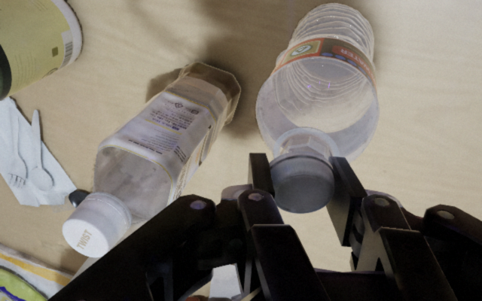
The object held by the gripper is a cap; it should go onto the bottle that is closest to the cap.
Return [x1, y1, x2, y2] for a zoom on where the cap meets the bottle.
[250, 110, 370, 230]
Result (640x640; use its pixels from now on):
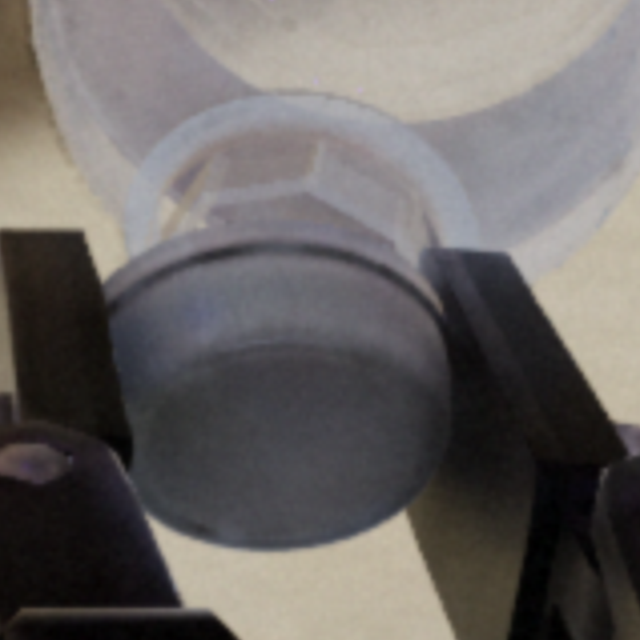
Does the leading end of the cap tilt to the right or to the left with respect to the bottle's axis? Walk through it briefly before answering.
Leading end at (256,348)
10 mm back along its center line: (271,437)
If it were straight, that would be at (237,423)
The difference has a component of 35.8 px to the right
At about 13.42 px/mm, that's 35.8 / 13.42 = 2.7 mm
Its tail end leans asin(2.7 / 10) = 16° that way, so its leading end points to the left
=> Left
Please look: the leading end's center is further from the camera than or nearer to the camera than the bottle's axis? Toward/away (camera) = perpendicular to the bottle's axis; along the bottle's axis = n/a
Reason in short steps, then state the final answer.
Leading end at (256,348), bottle at (288,298)
Gap along the axis ≈ 10.5 mm
Pushed straight on, it lands at (274,277)
Its miss has a component of 17.8 px nearer to the camera
Scale that way ≈ 9.81 px/mm
Offset = 17.8 / 9.81 = 1.8 mm
=> Nearer
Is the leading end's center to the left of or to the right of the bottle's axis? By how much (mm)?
1.5 mm left
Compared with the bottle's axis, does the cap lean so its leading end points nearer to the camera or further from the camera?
Nearer
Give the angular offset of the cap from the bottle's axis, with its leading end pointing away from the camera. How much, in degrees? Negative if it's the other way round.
-5
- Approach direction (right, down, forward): [0.27, -0.52, 0.81]
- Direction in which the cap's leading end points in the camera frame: [0.01, -0.63, 0.78]
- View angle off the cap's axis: 43°
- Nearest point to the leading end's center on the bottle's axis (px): (271,370)
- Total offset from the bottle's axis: 2.4 mm
